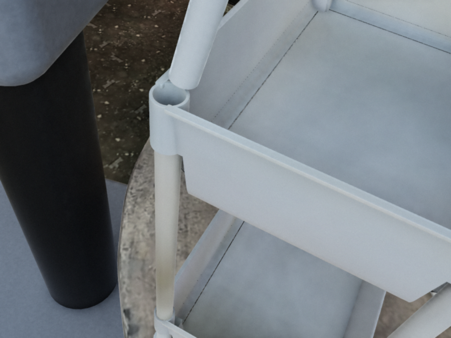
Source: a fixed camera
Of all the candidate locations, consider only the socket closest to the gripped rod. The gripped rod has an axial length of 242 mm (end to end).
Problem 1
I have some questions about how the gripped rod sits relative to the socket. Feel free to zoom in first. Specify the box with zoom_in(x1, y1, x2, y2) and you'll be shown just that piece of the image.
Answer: zoom_in(100, 0, 260, 160)
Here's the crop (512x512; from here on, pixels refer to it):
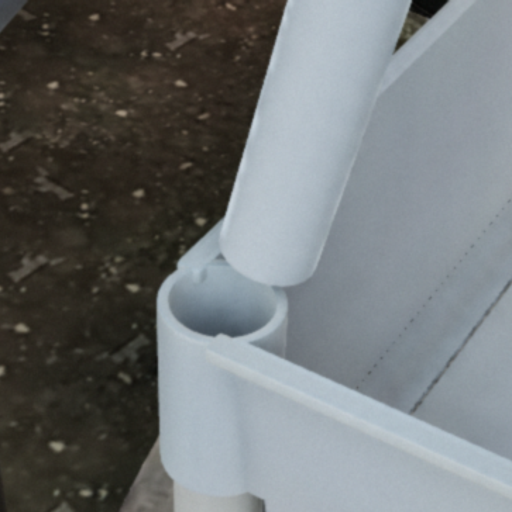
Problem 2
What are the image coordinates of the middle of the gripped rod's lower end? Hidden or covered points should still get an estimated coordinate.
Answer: (267, 253)
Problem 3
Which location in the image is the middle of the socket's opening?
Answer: (223, 300)
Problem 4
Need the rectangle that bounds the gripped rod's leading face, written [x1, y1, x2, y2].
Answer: [218, 220, 315, 287]
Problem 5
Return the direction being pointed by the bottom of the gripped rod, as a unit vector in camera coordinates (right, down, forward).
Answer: [-0.31, 0.62, 0.72]
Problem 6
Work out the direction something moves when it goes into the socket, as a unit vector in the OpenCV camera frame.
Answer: [-0.11, 0.64, 0.76]
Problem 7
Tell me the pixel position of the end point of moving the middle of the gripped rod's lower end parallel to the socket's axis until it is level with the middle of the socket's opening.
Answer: (266, 268)
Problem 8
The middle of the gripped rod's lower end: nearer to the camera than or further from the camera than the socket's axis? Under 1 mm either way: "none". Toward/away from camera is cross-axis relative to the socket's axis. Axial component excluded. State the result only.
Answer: Further
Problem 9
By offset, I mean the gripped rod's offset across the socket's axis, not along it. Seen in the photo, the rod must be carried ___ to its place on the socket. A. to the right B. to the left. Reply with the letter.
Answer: B
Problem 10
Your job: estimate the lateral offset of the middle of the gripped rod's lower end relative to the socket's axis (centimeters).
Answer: 0.96 cm
